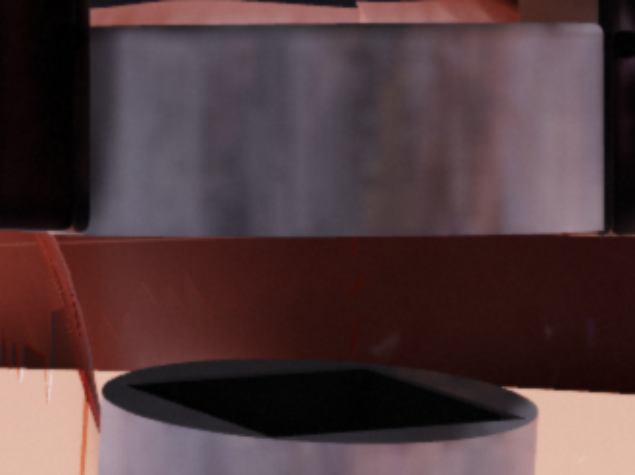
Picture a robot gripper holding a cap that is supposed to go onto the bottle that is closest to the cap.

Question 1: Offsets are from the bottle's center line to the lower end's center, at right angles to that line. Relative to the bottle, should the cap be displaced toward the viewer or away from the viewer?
Toward the viewer
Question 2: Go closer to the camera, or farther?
Closer.
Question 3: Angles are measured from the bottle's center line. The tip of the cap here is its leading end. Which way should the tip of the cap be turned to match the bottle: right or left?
Left
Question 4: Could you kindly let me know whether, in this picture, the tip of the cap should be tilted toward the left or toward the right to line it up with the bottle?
The tip should be tilted toward the left.
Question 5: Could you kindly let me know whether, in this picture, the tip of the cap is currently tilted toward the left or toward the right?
The tip is tilted toward the right.
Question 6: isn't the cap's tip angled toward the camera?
yes
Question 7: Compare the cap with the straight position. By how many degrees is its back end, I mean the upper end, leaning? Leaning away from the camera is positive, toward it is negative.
+9°
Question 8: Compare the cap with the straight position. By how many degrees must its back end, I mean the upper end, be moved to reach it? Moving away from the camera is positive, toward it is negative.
-9°
